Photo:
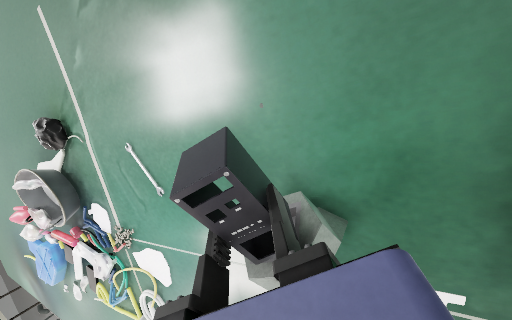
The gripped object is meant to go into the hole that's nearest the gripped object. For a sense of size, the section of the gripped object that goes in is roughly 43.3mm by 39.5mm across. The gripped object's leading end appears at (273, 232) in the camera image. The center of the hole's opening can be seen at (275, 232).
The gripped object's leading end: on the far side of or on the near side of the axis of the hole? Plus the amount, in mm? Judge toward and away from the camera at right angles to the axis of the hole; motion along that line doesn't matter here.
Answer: Near side, 18.3 mm
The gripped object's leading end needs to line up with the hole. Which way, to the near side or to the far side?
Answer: Far side
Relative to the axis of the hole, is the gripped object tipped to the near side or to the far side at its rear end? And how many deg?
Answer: Near side, 7 deg
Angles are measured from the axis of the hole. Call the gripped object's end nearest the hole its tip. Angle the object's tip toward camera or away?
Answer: toward
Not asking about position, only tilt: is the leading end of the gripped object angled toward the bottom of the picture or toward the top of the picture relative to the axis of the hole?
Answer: Down
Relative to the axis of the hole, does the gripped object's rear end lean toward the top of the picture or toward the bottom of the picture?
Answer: Up
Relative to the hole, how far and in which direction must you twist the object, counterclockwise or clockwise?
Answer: Twist it 19° clockwise.
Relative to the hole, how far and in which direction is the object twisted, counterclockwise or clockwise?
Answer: It's twisted 19° counterclockwise.
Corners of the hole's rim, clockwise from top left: (263, 215), (296, 206), (292, 253), (254, 257)
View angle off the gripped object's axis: 40 deg
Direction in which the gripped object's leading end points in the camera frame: [0.51, 0.65, 0.56]
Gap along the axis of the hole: 19.4 mm
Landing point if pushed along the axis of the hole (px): (286, 242)
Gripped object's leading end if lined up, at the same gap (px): (263, 222)
